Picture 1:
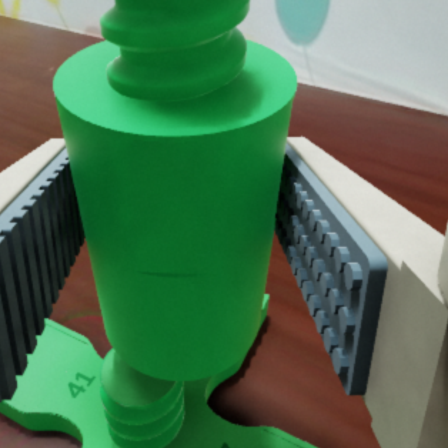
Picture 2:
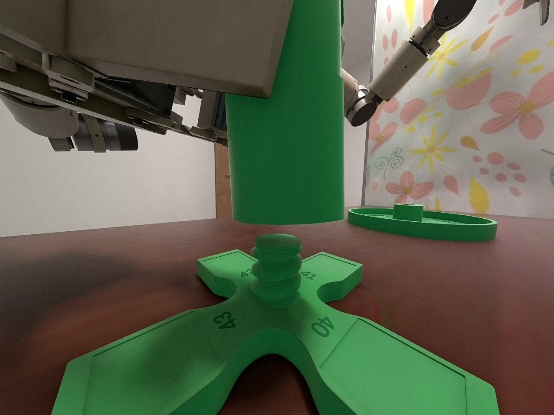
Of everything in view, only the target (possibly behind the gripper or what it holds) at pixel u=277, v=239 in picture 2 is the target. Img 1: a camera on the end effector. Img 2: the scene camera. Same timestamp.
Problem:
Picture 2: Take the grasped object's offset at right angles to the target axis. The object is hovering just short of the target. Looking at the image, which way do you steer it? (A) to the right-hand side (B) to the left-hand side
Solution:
B

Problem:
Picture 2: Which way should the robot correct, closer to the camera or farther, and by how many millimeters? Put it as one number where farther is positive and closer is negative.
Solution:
+14 mm

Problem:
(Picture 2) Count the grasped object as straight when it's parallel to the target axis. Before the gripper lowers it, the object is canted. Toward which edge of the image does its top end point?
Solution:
Left

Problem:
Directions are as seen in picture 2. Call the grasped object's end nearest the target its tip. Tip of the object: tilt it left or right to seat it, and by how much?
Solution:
Left by 3°

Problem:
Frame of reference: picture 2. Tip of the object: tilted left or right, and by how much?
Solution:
Right by 3°
